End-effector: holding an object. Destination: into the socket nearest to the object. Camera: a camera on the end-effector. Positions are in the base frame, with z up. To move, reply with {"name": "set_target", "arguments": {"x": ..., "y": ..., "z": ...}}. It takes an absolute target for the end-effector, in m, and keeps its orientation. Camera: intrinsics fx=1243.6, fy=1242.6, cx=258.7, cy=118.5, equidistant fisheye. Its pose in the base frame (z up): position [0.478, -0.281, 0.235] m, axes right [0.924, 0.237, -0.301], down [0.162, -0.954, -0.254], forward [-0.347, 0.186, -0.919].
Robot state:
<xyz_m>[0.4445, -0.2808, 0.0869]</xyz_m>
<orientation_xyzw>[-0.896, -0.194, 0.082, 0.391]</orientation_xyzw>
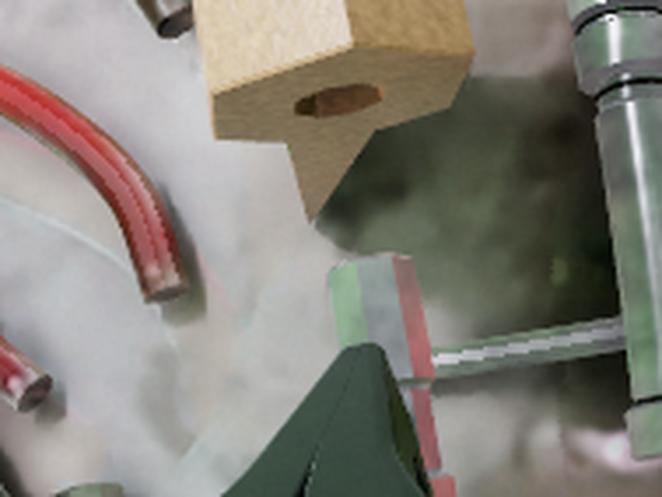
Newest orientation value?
[-0.896, -0.194, 0.082, 0.391]
